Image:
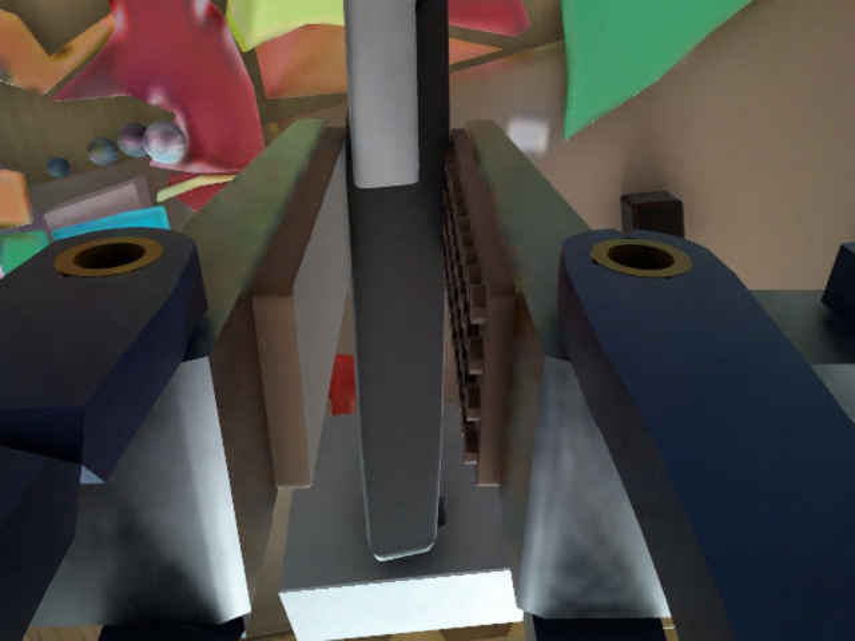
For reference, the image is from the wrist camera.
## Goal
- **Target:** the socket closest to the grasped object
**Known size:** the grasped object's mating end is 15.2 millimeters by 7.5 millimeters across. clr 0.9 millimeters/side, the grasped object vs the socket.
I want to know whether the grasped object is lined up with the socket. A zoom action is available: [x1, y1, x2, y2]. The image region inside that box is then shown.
[260, 341, 560, 641]
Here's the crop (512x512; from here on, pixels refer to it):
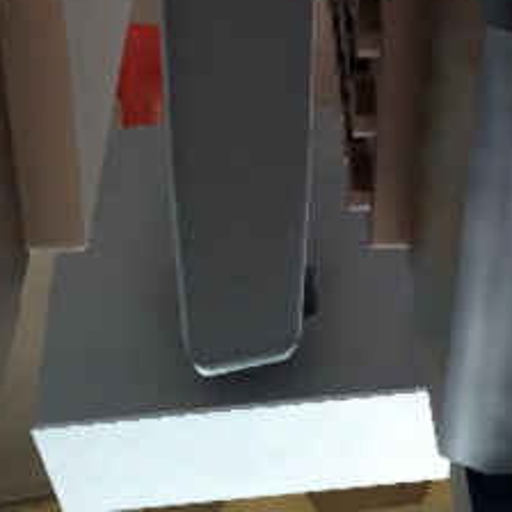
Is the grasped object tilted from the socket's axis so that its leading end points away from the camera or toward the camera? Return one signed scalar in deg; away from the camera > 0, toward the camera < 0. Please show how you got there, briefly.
If it were straight, the grasped object would be seen about 35° from end-on
It's seen about 33° from end-on
Its tail end leans 35 - 33 = 2° toward the camera, so its leading end points away from the camera
Final answer: 2
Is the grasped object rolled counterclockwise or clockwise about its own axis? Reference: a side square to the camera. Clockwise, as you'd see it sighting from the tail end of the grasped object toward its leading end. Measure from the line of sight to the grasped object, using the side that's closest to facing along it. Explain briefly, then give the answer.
Across its leading end, its midline runs from [191, 358] to [291, 337]
Square to the camera, that would run from [190, 349] to [293, 346]
So it's rolled about 11° counterclockwise
Final answer: counterclockwise
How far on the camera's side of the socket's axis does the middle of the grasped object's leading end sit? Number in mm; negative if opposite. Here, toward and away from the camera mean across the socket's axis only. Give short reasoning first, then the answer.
Leading end at [241, 347], socket at [257, 294]
Gap along the axis ≈ 2.7 mm
Pushed straight in, it lands at [243, 359]
Its miss has a component of 61.3 px toward the camera
Scale that way ≈ 6.16 px/mm
Offset = 61.3 / 6.16 = 10.0 mm
Final answer: 10.0
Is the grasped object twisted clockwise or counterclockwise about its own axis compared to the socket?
counterclockwise
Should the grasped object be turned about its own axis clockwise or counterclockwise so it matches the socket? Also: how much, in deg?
clockwise, 10°
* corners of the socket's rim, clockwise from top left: [197, 273], [315, 261], [320, 316], [196, 329]
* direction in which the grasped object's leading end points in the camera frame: [-0.02, 0.79, 0.62]
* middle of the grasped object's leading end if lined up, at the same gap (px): [255, 282]
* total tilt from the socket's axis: 6°
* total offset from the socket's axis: 10.5 mm
